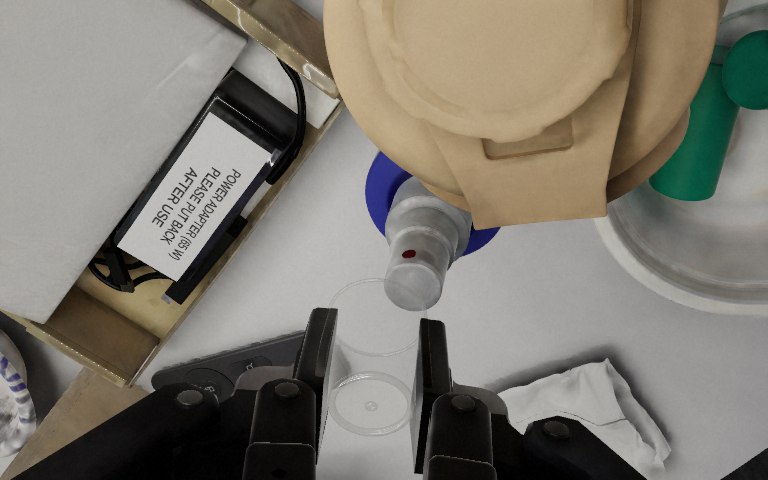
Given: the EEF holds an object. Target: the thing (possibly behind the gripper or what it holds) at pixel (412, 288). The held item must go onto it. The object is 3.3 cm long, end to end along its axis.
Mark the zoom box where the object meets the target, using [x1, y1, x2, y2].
[260, 200, 520, 460]
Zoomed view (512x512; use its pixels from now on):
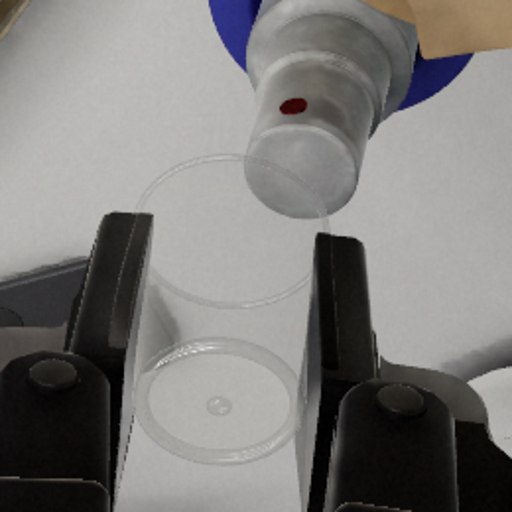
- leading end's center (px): (231, 232)
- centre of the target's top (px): (300, 174)
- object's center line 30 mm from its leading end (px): (220, 388)
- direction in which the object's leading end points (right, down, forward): [0.04, -0.55, 0.83]
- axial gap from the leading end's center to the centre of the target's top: 18.4 mm
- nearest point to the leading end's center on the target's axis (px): (280, 251)
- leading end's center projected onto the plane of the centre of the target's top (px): (254, 155)
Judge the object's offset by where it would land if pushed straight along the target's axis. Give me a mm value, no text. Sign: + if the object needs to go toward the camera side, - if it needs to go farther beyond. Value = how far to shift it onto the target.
-1.0
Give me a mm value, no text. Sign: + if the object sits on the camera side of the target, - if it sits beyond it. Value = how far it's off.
1.0
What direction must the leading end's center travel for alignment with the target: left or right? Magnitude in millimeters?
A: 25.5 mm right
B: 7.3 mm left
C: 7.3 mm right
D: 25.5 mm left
C
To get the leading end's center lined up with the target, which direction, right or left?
right
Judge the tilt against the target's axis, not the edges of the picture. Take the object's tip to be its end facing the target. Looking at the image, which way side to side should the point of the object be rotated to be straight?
Right
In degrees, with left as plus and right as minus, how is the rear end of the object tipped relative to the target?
-8°
